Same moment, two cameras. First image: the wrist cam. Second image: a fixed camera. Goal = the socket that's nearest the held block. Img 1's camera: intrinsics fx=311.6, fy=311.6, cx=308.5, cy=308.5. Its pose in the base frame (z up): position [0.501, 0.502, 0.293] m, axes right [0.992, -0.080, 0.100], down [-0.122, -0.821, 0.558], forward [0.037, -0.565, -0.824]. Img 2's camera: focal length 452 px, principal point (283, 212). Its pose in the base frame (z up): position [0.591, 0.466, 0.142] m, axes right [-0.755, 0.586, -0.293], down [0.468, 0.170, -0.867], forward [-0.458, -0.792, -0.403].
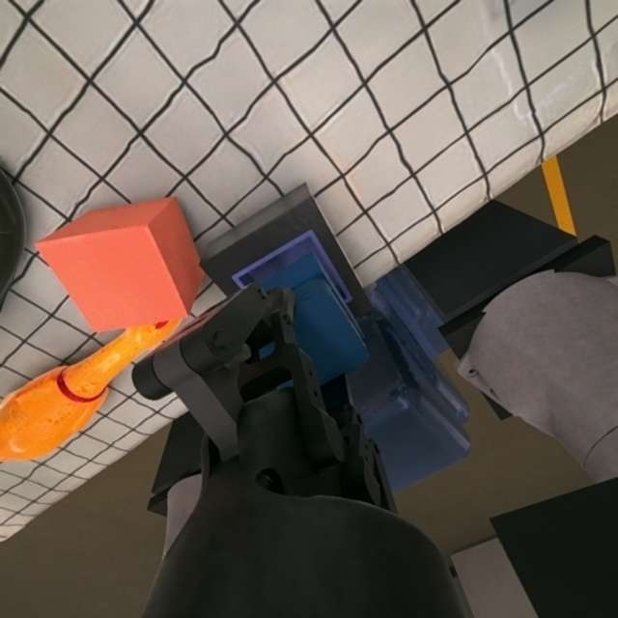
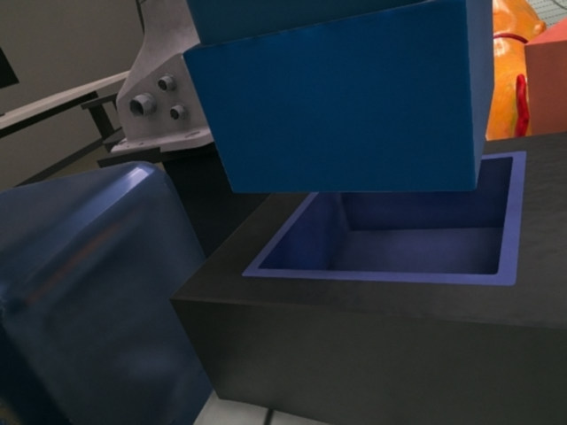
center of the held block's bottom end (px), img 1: (298, 306)
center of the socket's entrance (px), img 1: (294, 288)
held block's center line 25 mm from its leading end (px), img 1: (301, 322)
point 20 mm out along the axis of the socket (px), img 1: (296, 301)
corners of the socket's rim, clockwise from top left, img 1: (237, 278), (309, 235), (347, 298), (282, 332)
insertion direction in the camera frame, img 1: [-0.10, -0.56, 0.82]
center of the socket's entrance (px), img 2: (391, 209)
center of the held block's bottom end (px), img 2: (370, 136)
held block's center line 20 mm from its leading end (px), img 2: (358, 67)
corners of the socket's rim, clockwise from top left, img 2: (333, 173), (513, 156), (497, 274), (256, 268)
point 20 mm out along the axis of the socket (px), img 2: (378, 150)
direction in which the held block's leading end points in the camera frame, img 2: [0.26, 0.83, 0.50]
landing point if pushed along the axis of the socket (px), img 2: (388, 210)
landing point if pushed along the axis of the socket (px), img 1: (296, 289)
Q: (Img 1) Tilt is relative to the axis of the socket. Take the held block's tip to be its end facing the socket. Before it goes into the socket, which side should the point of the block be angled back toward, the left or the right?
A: It should be angled back toward the right.
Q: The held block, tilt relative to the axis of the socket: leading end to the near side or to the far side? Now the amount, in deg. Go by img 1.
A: 5.9° to the far side
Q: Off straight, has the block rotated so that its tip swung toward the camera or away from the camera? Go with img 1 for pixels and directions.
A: Away from the camera
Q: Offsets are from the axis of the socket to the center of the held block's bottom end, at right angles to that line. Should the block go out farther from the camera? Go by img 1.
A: No
